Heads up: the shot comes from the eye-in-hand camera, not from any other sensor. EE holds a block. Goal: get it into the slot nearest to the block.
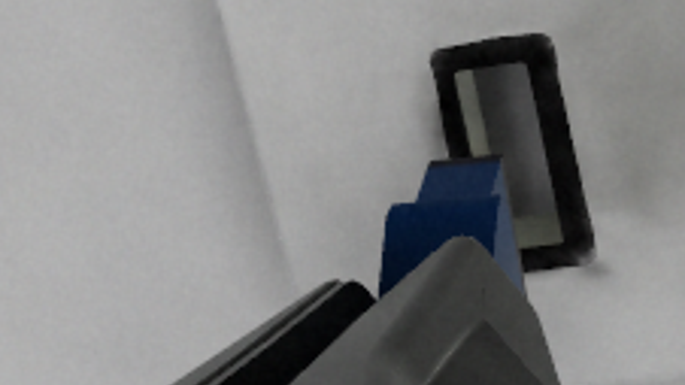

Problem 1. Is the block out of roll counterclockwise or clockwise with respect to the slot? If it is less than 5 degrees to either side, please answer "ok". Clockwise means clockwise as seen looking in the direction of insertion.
ok
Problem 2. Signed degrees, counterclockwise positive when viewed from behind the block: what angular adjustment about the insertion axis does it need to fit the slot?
+3
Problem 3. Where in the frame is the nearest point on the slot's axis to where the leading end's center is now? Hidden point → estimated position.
(477, 251)
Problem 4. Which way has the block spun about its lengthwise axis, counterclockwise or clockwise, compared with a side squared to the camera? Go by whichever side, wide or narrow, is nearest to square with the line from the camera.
counterclockwise
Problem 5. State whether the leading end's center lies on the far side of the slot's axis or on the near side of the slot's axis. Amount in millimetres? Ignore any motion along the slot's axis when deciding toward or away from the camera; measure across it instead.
0 mm
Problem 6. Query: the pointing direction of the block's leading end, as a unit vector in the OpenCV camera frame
[0.16, -0.47, 0.87]
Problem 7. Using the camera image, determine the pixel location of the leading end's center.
(482, 250)
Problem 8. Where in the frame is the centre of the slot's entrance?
(509, 160)
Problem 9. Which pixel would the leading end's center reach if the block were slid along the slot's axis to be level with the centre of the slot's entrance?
(514, 159)
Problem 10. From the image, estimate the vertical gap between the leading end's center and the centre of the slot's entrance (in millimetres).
20 mm
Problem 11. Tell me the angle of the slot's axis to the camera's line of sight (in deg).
24 degrees
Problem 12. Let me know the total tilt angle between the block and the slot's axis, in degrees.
4 degrees
